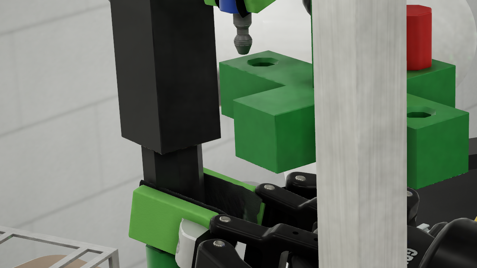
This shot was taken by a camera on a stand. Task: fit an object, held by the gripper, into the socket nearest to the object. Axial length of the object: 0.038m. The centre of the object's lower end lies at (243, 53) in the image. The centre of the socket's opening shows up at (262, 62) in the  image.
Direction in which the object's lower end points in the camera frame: [0.03, 0.96, 0.29]
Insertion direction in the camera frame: [0.04, 0.94, 0.33]
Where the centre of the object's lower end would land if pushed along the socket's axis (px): (243, 62)
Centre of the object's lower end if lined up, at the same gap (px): (262, 53)
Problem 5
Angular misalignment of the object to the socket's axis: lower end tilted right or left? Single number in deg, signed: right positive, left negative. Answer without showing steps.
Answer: -1
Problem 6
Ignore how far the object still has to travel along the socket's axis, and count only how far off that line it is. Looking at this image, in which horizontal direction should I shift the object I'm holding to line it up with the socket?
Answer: To the right.
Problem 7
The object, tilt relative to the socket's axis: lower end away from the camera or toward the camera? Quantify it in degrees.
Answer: Toward, 2°
